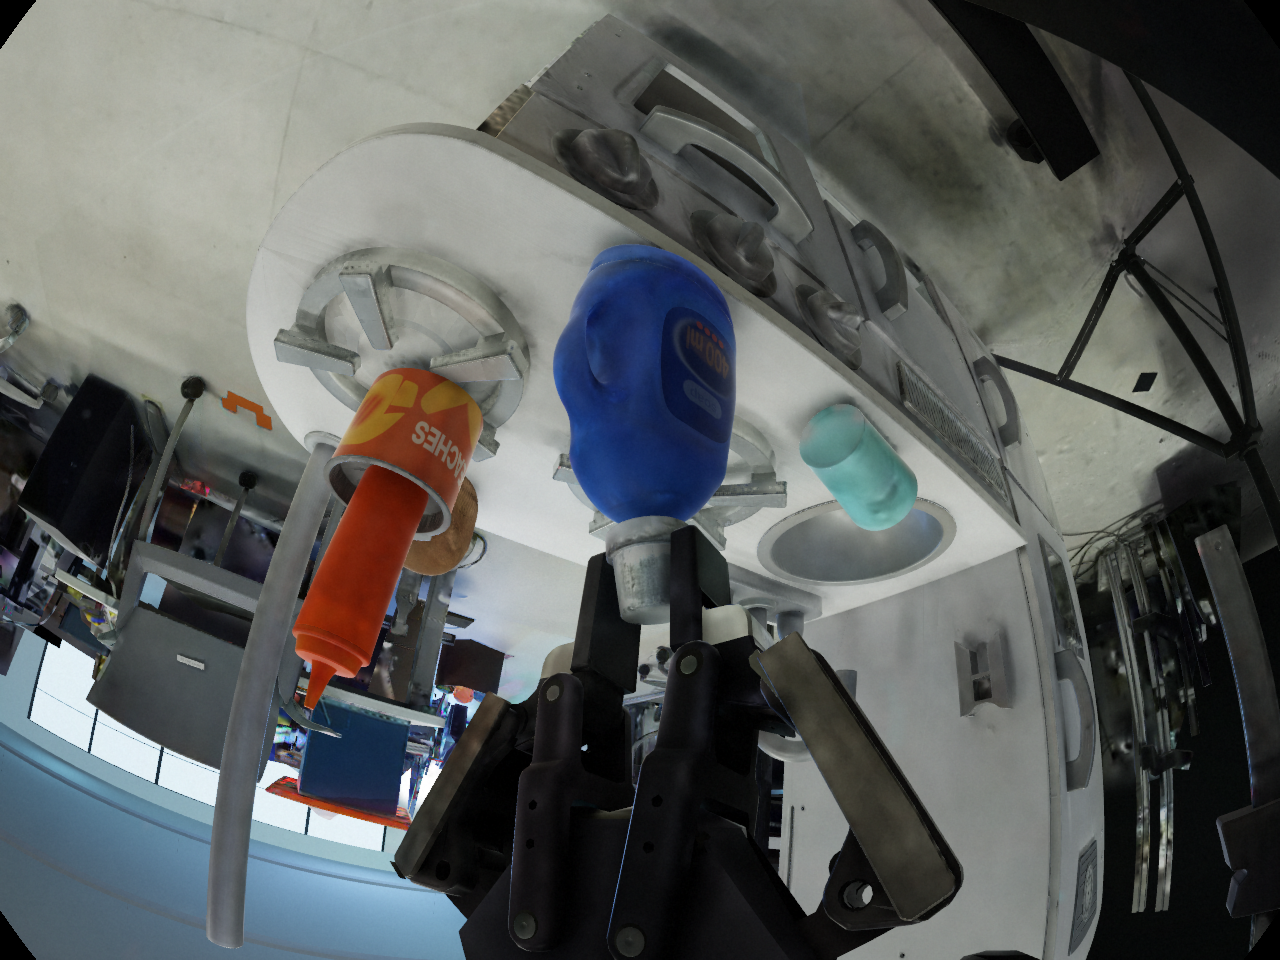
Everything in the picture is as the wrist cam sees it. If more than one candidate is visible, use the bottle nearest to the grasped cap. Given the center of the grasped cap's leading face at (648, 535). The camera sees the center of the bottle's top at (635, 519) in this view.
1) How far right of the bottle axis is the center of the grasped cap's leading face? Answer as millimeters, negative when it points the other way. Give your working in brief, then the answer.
Leading end at (648, 535), bottle at (635, 519)
Gap along the axis ≈ 7.0 mm
Pushed straight on, it lands at (650, 514)
Its miss has a component of 14.8 px right
Scale that way ≈ 3.33 px/mm
Offset = 14.8 / 3.33 = 4.4 mm
Answer: 4.4

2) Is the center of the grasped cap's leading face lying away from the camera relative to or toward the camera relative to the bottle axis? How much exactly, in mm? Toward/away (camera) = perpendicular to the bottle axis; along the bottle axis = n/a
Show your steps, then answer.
Leading end at (648, 535), bottle at (635, 519)
Gap along the axis ≈ 7.0 mm
Pushed straight on, it lands at (650, 514)
Its miss has a component of 5.9 px toward the camera
Scale that way ≈ 1.58 px/mm
Offset = 5.9 / 1.58 = 3.7 mm
Answer: toward, 3.7 mm

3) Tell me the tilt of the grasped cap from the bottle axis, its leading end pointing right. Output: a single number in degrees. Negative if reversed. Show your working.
Leading end at (648, 535)
20 mm back along its center line: (654, 600)
If it were straight, that would be at (643, 600)
The difference has a component of 11.1 px right
At about 3.64 px/mm, that's 11.1 / 3.64 = 3.0 mm
Its tail end leans asin(3.0 / 20) = 9° that way, so its leading end points left
Answer: -9
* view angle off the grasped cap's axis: 64°
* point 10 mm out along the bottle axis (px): (632, 548)
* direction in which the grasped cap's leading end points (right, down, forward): [-0.07, -0.85, 0.53]
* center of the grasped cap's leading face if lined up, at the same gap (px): (633, 539)
